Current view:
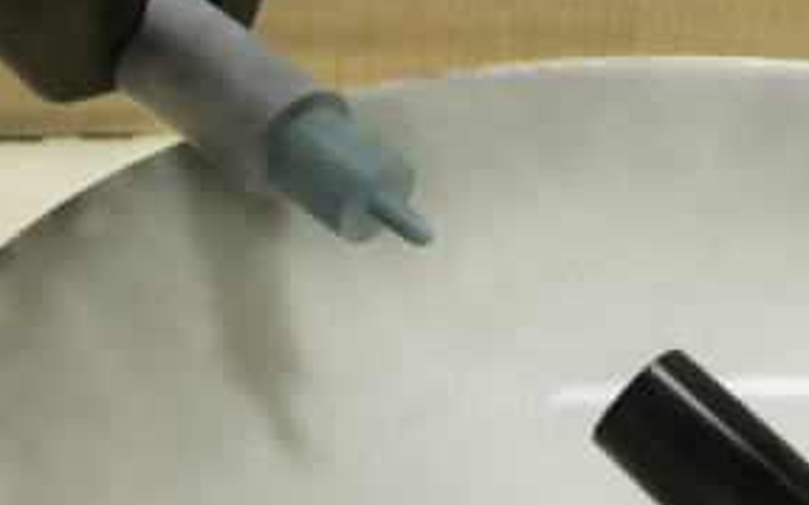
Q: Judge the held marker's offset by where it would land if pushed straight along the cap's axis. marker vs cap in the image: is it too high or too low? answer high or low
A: low

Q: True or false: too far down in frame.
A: True

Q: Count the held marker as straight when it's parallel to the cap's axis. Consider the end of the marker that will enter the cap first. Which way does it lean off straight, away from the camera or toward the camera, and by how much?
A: Toward the camera, 5°

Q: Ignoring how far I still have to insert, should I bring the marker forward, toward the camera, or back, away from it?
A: I should bring it back.

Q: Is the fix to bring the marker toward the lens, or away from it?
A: Away from the lens, 5.4 mm.

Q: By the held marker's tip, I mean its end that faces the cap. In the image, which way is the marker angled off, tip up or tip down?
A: Tip up

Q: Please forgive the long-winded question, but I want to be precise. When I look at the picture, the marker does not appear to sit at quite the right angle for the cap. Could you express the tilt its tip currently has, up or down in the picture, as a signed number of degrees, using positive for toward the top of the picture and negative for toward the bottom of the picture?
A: +6°
